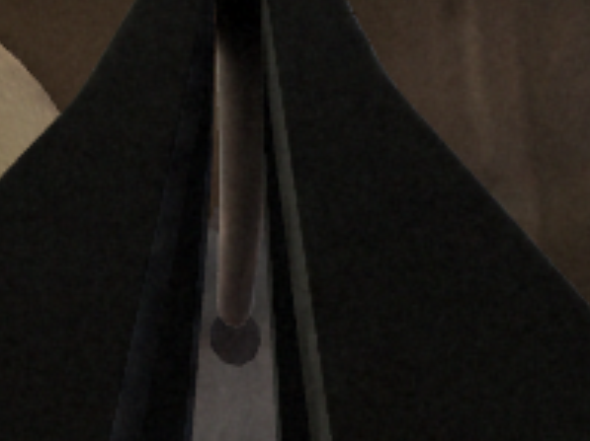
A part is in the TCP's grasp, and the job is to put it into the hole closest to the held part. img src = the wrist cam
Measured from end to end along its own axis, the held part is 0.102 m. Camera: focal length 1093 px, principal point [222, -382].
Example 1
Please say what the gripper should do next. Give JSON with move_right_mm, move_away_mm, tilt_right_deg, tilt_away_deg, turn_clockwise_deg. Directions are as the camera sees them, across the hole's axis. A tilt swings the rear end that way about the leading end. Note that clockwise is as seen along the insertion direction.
{"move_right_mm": -0.2, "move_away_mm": -1.9, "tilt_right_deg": -1, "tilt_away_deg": -1, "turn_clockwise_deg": 0}
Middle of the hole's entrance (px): [235, 337]
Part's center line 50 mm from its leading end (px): [232, 109]
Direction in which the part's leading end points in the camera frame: [0.01, 0.83, 0.56]
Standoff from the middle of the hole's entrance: 2.5 mm
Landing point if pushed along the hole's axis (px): [235, 322]
